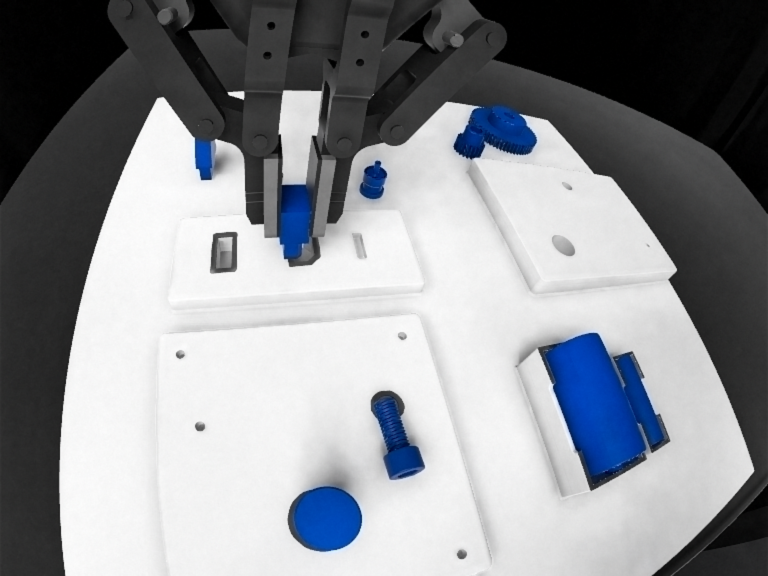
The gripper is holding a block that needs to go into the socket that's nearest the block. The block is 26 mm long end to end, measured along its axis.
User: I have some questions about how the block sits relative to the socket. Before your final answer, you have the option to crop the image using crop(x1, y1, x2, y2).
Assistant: crop(230, 170, 360, 300)
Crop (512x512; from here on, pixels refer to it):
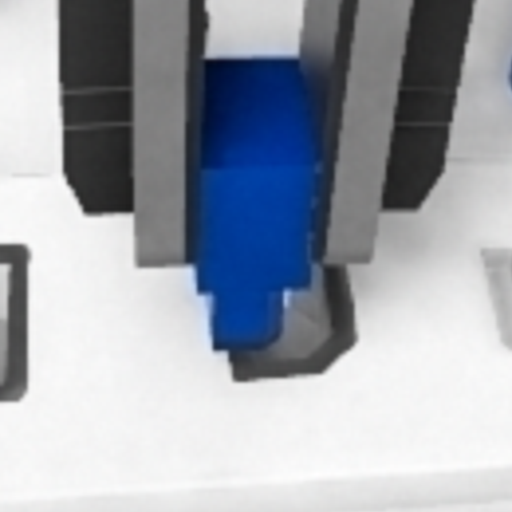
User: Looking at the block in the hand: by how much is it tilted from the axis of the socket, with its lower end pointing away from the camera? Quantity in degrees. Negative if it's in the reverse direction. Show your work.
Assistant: If it were straight, the block would be seen about 41° from end-on
It's seen about 50° from end-on
Its upper end leans 50 - 41 = 9° away from the camera, so its lower end points towards the camera
So: -9
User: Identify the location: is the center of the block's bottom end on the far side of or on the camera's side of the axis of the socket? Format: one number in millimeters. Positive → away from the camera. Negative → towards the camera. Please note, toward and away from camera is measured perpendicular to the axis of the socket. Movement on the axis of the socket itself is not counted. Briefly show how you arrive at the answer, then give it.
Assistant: Lower end at [240, 302], socket at [286, 300]
Gap along the axis ≈ 5.1 mm
Pushed straight in, it lands at [240, 331]
Its miss has a component of 32.0 px towards the camera
Scale that way ≈ 6.42 px/mm
Offset = 32.0 / 6.42 = 5.0 mm
So: -5.0
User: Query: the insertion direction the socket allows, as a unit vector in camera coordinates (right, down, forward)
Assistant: [-0.20, 0.58, 0.79]
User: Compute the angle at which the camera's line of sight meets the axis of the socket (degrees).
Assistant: 42°
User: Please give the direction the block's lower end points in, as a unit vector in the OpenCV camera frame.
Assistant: [-0.20, 0.69, 0.70]
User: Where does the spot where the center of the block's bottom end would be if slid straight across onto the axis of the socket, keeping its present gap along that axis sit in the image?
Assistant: [288, 271]
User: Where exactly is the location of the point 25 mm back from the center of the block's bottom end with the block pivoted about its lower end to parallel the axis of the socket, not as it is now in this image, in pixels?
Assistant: [245, 140]
